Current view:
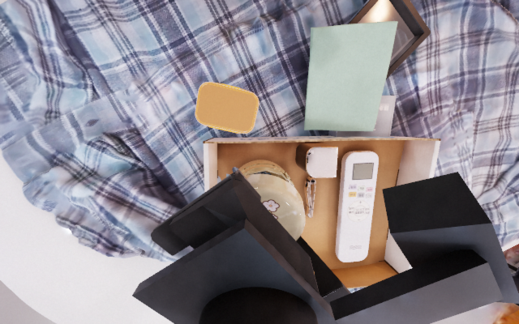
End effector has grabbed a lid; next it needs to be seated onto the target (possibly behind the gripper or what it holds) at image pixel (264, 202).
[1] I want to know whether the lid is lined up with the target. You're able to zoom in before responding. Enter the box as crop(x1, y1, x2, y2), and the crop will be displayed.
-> crop(210, 130, 340, 260)
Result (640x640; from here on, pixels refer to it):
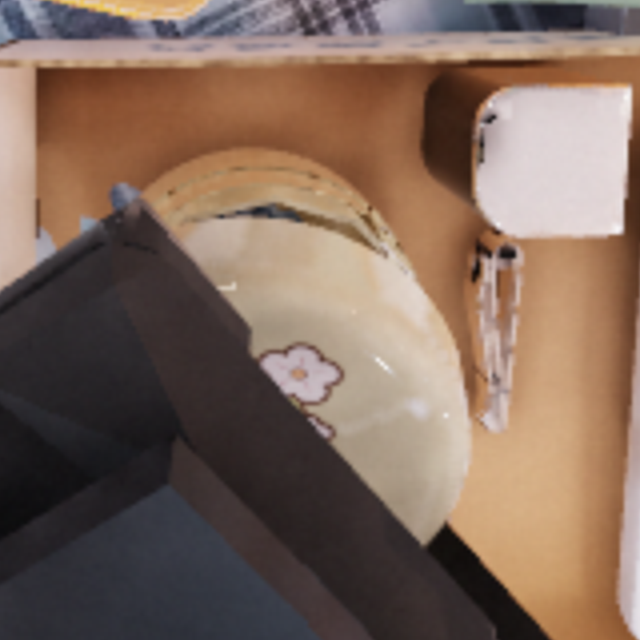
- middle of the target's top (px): (266, 357)
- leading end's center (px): (257, 389)
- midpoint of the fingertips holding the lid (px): (251, 360)
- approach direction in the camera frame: [-0.09, -0.22, 0.97]
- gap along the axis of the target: 18.9 mm
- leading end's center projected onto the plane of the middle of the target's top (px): (247, 348)
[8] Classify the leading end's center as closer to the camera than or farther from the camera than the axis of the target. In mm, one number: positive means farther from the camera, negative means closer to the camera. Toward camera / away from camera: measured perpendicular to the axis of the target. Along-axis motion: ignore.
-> -3.1
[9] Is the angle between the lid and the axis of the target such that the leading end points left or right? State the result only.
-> right
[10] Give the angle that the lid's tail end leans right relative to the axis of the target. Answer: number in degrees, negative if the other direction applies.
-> -14
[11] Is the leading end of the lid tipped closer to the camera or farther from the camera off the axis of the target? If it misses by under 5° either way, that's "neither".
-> closer
